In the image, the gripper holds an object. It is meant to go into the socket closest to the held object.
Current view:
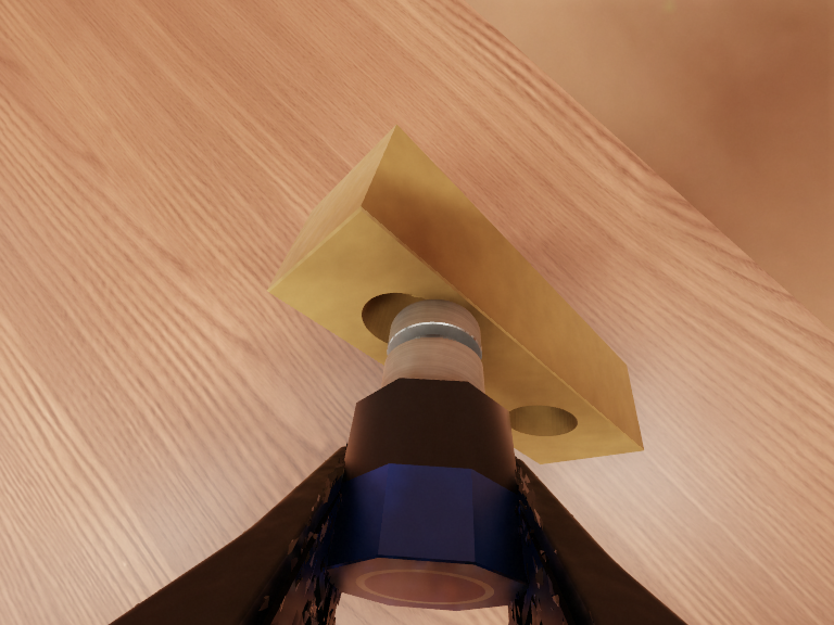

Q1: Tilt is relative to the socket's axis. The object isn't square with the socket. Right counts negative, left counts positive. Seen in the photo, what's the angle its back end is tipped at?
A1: -4.9°

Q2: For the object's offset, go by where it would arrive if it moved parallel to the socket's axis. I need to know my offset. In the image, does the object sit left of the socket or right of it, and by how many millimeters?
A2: Right of it, 9.1 mm

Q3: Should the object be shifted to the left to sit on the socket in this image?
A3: Yes

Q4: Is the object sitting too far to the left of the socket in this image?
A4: No

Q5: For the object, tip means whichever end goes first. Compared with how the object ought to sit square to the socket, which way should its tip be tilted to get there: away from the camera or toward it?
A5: Toward it

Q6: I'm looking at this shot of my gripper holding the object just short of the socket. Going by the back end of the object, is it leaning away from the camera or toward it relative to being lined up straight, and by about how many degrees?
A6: Toward the camera, 7.9°

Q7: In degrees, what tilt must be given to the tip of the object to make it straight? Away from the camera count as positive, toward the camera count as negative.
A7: -7.9°

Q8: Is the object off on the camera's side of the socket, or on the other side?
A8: the camera's side

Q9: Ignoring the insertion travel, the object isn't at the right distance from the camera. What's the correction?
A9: Move it farther from the camera.
